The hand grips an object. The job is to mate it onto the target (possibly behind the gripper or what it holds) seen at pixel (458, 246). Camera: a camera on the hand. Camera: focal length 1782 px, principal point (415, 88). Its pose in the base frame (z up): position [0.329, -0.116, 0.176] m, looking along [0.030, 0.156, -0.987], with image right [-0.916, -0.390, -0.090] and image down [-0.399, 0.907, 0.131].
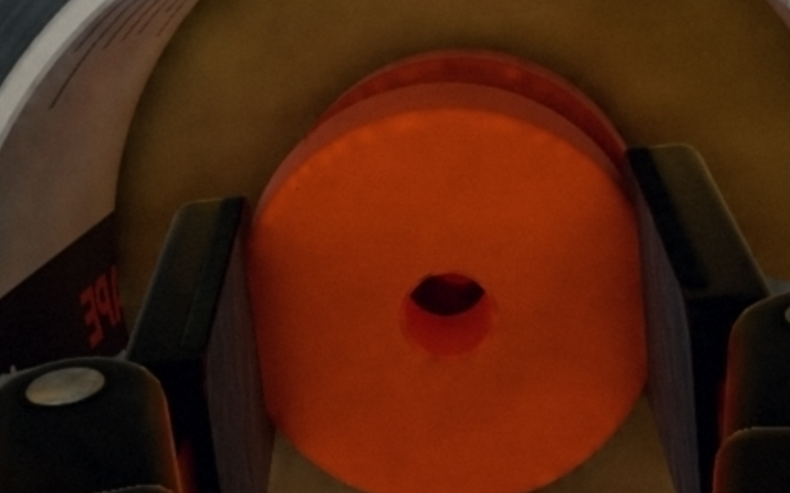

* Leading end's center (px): (446, 275)
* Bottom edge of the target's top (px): (458, 430)
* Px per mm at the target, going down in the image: 10.3
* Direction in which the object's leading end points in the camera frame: [-0.01, -0.25, 0.97]
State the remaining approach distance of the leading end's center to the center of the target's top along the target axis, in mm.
Can't tell exactly when looking along the axis: probably 6 to 24 mm. A look from the side would settle it.
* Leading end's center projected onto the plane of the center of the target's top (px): (454, 249)
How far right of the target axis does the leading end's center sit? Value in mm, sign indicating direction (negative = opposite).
-0.4
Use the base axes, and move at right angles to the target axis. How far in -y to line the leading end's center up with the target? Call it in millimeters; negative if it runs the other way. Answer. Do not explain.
0.4
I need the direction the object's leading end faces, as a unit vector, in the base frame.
[0.13, -0.07, -0.99]
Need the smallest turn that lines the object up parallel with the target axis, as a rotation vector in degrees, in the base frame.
[4, 8, 0]
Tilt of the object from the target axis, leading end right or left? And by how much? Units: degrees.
Left, 5.4°
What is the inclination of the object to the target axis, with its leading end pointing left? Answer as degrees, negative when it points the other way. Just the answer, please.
5.4
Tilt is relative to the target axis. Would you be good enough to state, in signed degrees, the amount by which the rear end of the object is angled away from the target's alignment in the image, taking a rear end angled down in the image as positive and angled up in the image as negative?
+6.9°
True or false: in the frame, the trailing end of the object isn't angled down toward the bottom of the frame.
False
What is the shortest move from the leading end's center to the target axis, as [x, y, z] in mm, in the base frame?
[-0.3, -0.4, 0.0]
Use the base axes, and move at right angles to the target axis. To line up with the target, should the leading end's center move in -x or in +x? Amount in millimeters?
-x, 0.3 mm
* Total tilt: 8.8°
